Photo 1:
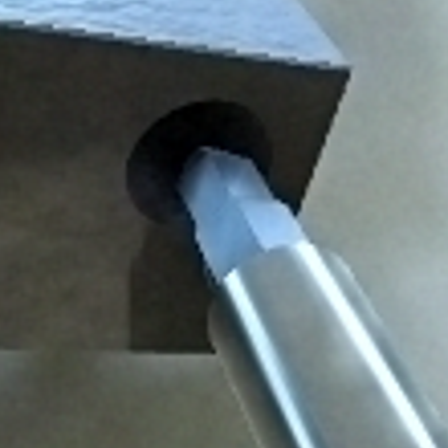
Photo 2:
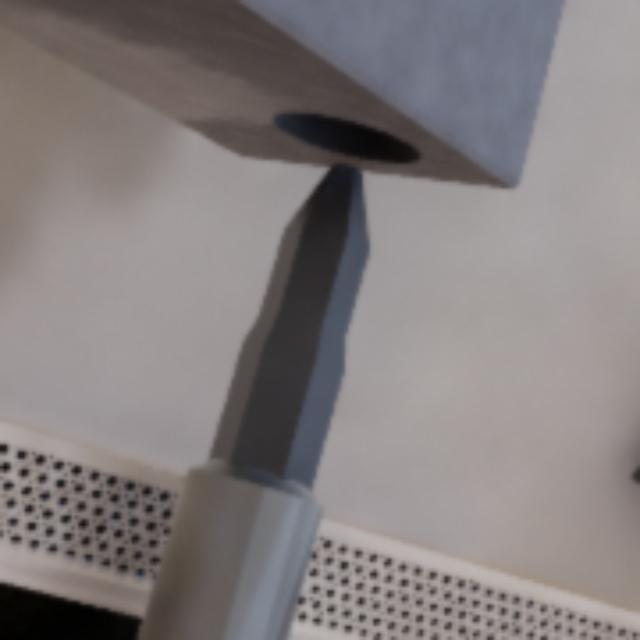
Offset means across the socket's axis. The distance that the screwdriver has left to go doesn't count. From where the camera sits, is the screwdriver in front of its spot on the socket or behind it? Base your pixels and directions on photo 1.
in front
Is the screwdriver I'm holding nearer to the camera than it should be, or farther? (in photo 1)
It's nearer than it should be.
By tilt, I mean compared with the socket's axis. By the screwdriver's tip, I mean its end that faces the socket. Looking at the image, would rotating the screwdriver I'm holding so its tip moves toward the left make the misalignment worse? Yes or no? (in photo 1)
No
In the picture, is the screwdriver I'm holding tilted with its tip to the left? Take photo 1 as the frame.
No
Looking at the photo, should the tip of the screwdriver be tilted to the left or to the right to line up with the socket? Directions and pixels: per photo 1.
To the left.
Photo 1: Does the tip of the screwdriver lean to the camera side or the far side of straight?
It leans to the far side, by 5°.
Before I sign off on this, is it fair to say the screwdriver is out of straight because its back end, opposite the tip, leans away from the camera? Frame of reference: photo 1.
No
